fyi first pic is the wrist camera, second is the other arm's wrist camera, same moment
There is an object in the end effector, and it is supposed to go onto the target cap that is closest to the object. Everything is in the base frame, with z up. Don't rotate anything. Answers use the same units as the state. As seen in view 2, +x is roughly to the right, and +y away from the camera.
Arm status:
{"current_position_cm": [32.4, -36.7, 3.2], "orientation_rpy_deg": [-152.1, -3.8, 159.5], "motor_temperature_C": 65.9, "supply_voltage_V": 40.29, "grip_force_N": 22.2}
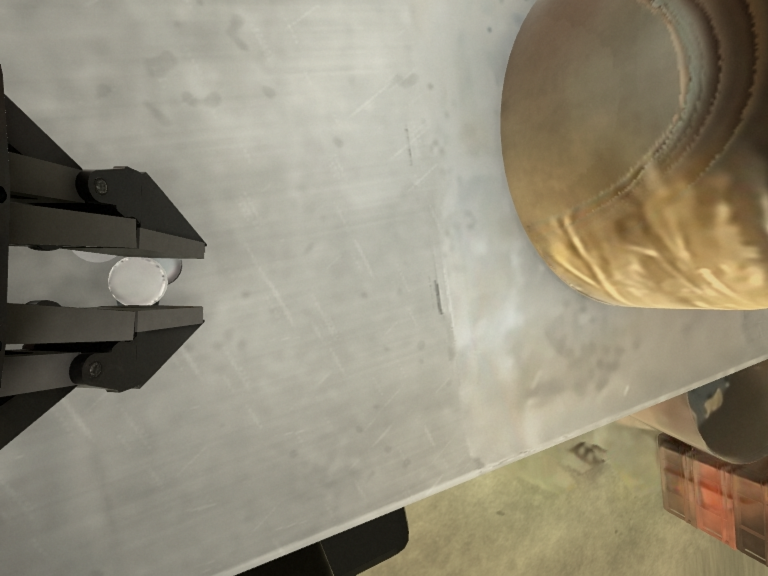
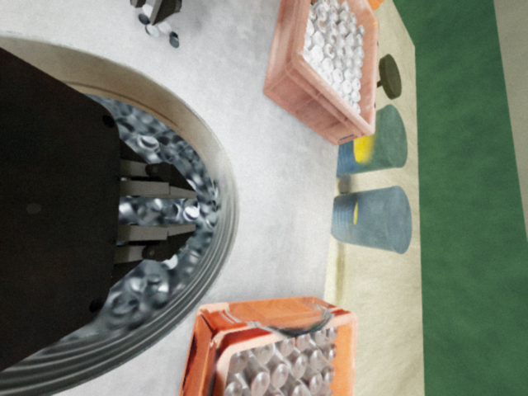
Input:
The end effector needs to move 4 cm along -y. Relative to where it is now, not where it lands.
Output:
[0.0, -4.0, 0.0]
